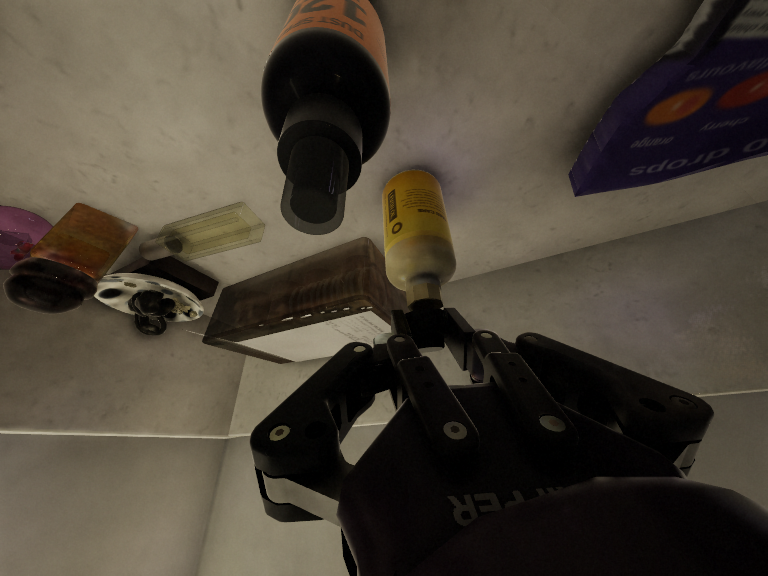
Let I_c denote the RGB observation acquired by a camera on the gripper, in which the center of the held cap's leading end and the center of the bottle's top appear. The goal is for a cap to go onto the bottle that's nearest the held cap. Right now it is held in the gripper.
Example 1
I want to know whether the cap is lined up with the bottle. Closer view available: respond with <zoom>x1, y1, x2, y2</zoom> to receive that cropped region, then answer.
<zoom>370, 260, 470, 360</zoom>
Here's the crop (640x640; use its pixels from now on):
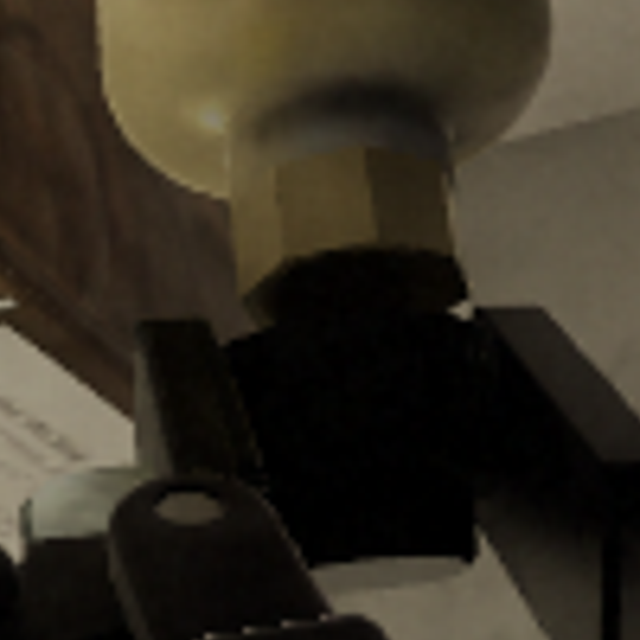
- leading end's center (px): (344, 354)
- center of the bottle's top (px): (355, 297)
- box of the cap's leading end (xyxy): [199, 307, 491, 395]
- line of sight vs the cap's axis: 74°
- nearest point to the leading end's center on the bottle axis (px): (363, 351)
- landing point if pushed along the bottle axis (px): (337, 301)
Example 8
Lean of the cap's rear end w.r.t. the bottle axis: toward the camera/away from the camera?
away
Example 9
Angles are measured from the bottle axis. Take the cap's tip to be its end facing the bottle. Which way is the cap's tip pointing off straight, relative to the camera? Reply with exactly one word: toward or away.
toward
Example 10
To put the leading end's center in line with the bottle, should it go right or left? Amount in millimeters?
right, 1.7 mm
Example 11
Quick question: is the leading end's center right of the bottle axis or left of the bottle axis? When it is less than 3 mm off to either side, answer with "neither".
neither
